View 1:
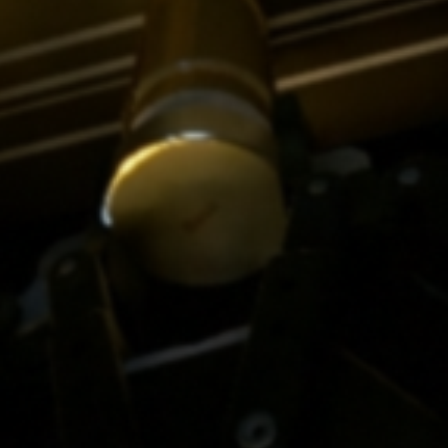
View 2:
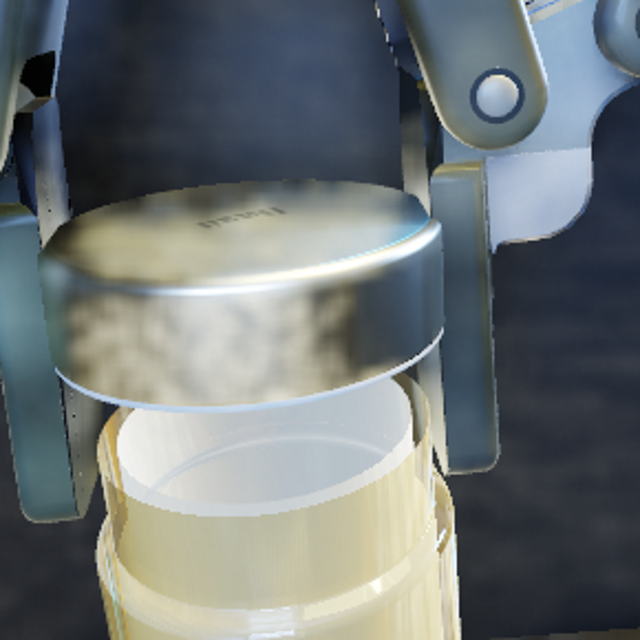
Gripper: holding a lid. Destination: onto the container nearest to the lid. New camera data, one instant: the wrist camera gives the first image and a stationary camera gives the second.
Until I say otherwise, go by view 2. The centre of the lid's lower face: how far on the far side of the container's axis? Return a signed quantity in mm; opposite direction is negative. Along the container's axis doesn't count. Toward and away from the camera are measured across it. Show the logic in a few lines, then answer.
View 2: leading end at [252, 330], container at [274, 502]
View 1: leading end at [201, 181], container at [202, 134]
Let g be the gap along the axis, d the offset away from view 2's camera, and s the offset to the right in view 2
s ≈ -0.3 mm
In view 2 it looks 19.2 mm out along the axis: 0.84 g + 0.55 d = 19.2
In view 1 it looks 11.2 mm out along the axis: 0.5 g + 0.78 d + 0.38 s = 11.2
Solving: g = 23.0 mm, d = -0.3 mm
So: -0.3

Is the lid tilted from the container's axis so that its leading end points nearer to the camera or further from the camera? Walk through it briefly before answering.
If it were straight, the lid would be seen about 66° from end-on
It's seen about 70° from end-on
Its back end leans 70 - 66 = 4° further from the camera, so its leading end points nearer to the camera
So: nearer

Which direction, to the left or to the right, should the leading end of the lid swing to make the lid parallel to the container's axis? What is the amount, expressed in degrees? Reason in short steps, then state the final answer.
Leading end at [252, 330]
10 mm back along its center line: [245, 246]
If it were straight, that would be at [242, 248]
The difference has a component of 2.6 px to the right
At about 8.99 px/mm, that's 2.6 / 8.99 = 0.3 mm
Its back end leans asin(0.3 / 10) = 2° that way, so its leading end points to the left
So: 2° right

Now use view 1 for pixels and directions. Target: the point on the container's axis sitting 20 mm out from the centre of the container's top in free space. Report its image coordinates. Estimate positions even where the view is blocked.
[200, 175]

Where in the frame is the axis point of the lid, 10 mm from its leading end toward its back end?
[200, 207]

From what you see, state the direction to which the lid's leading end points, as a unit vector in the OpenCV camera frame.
[0.00, -0.47, 0.88]

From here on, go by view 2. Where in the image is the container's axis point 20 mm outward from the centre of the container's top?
[257, 353]

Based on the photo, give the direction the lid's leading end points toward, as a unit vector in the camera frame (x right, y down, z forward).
[0.05, 0.97, 0.24]

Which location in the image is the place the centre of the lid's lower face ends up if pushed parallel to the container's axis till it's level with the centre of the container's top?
[272, 504]

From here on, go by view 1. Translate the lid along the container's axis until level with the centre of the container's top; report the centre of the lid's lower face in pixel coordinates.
[202, 132]

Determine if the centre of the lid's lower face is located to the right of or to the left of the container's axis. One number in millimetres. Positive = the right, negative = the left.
0.1
